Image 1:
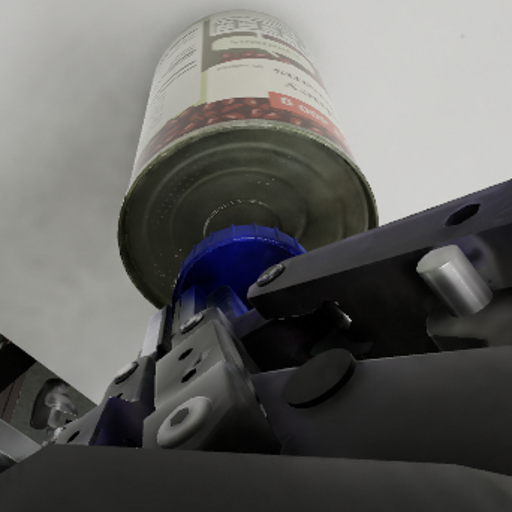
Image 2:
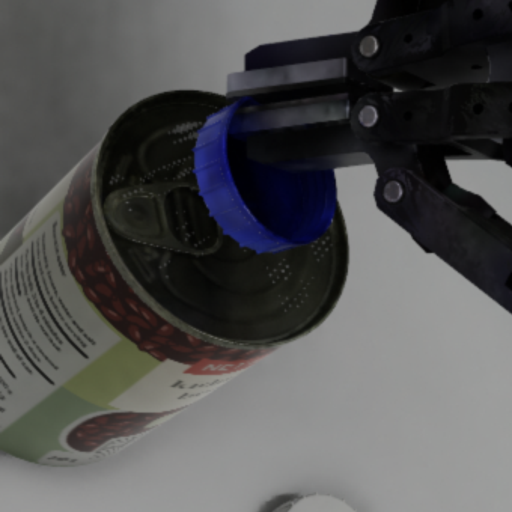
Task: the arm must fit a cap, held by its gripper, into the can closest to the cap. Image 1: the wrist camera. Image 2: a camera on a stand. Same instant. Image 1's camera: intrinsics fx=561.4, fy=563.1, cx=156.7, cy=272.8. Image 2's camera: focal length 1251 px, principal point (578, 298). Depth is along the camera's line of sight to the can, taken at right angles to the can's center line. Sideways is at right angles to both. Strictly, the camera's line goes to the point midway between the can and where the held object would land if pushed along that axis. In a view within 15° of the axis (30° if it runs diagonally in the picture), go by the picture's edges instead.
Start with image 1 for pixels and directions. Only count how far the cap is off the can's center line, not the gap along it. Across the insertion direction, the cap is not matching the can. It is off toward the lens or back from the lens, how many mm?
Back from the lens, 3.9 mm.

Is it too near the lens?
No

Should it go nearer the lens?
Yes

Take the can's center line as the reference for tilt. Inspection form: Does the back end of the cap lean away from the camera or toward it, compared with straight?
The back end leans 14° toward the camera.
